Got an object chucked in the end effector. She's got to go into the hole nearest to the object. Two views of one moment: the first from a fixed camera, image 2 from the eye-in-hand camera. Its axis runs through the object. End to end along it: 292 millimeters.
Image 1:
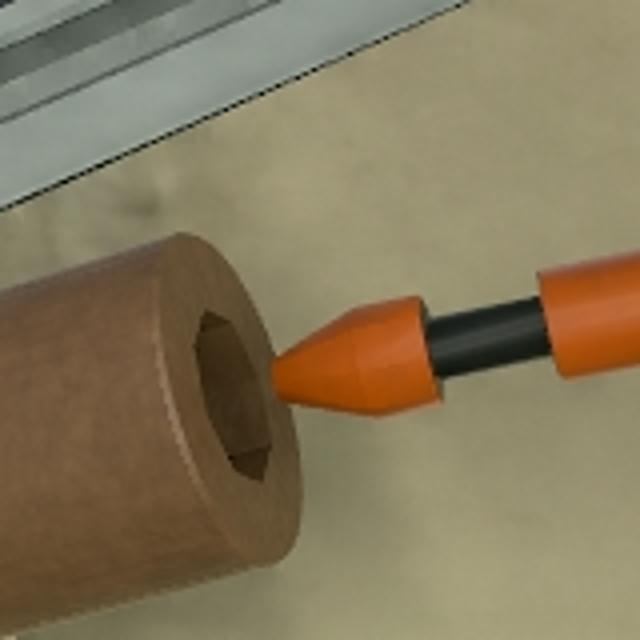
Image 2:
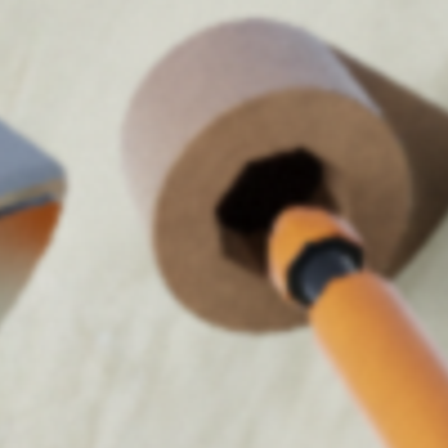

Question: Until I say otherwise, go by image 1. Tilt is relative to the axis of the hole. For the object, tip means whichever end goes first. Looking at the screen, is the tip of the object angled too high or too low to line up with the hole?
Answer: Too high

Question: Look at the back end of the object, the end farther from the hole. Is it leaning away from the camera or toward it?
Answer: Away
